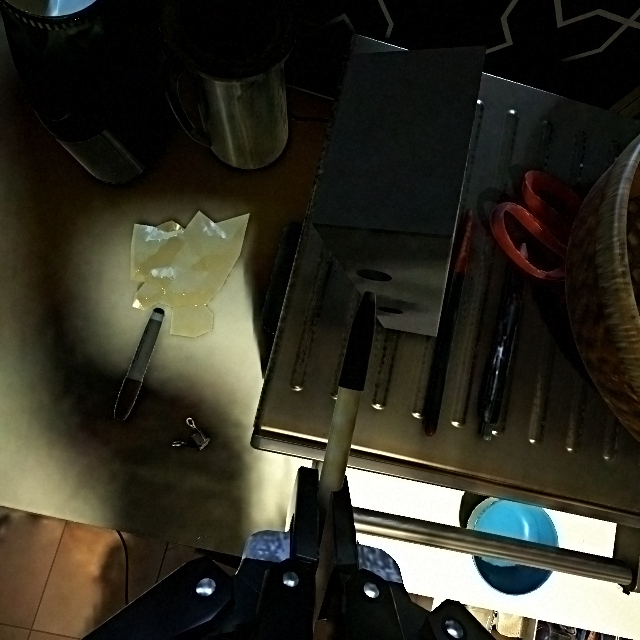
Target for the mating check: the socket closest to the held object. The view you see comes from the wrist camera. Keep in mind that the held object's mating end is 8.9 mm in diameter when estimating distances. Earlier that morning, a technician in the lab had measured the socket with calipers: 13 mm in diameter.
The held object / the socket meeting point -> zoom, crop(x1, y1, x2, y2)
crop(290, 230, 440, 380)
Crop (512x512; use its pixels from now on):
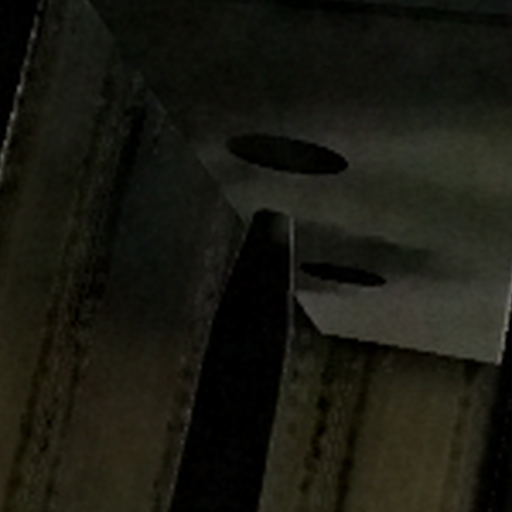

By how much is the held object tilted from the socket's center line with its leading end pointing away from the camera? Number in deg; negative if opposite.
-2

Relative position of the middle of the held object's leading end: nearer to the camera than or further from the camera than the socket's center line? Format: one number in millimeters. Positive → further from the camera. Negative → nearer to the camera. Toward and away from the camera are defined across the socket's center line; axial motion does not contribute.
-2

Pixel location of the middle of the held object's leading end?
x=274, y=213

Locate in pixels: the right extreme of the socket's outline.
x=347, y=166

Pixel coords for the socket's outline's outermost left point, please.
x=224, y=143

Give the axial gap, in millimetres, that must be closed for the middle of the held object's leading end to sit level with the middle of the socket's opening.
7 mm

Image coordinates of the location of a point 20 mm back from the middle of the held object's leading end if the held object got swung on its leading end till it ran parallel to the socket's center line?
x=235, y=403

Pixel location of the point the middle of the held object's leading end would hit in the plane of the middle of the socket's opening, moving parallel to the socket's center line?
x=287, y=151
